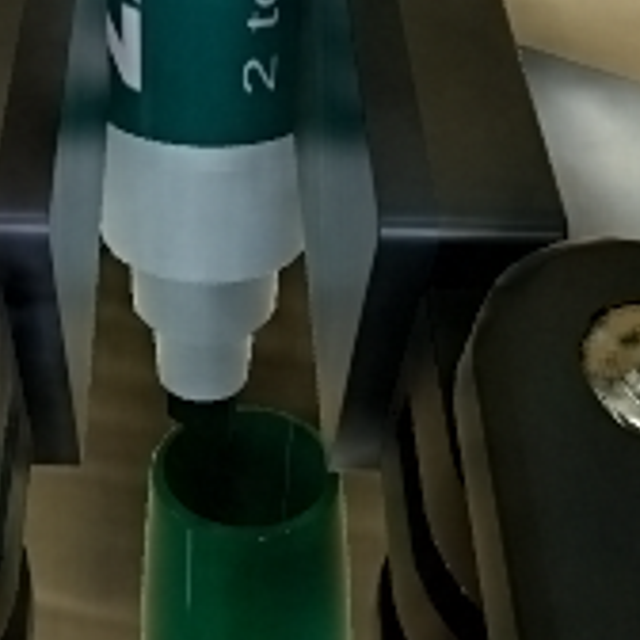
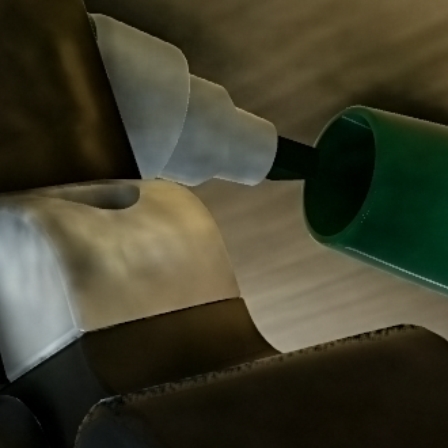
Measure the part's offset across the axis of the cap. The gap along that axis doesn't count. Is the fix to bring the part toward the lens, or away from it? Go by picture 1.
Toward the lens, 1.4 mm.
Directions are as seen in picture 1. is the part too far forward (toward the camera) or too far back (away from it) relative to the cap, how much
too far back, 1.4 mm
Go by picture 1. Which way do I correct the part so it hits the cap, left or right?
right
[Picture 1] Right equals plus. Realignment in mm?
2.6 mm
